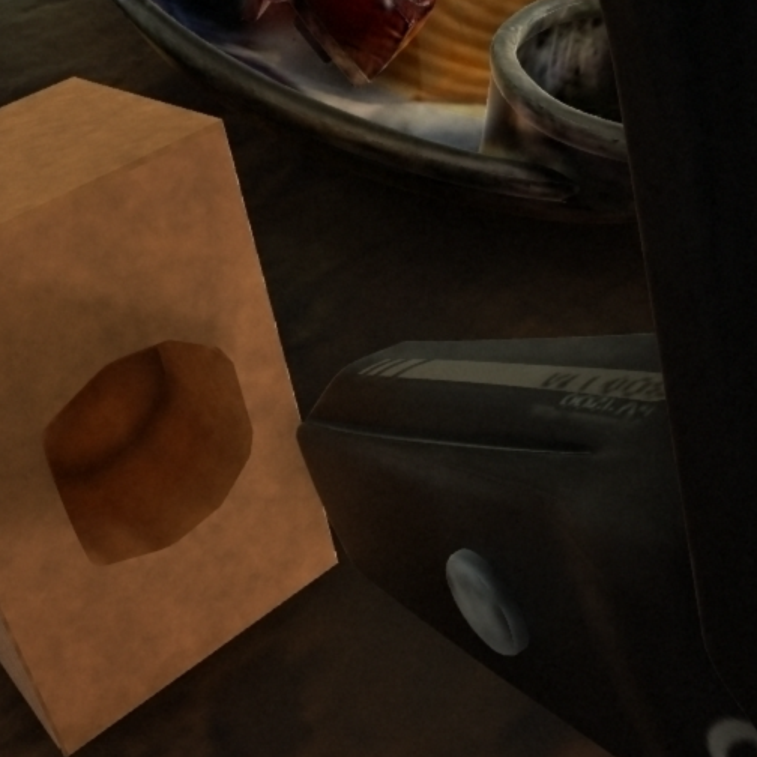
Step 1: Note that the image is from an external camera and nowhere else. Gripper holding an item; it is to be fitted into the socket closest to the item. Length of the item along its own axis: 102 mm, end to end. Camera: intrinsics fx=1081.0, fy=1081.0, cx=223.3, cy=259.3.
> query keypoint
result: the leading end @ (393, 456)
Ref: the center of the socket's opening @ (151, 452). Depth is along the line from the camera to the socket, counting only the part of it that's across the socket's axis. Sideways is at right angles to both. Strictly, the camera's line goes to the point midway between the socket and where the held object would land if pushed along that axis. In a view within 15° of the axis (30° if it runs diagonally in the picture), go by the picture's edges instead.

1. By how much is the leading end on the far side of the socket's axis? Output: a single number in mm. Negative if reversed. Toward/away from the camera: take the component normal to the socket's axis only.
12
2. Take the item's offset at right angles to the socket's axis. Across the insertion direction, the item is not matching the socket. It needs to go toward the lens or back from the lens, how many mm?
Toward the lens, 12 mm.
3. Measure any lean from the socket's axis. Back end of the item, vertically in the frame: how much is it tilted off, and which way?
5.9°, up
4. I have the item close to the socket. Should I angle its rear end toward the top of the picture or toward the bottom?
Bottom
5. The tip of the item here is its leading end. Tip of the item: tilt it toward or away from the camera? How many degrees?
Toward, 21.0°
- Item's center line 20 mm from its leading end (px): (485, 483)
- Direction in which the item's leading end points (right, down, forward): [-0.34, 0.03, 0.94]
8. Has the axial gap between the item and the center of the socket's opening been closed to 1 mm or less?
No
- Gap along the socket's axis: 25 mm
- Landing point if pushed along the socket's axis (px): (278, 387)
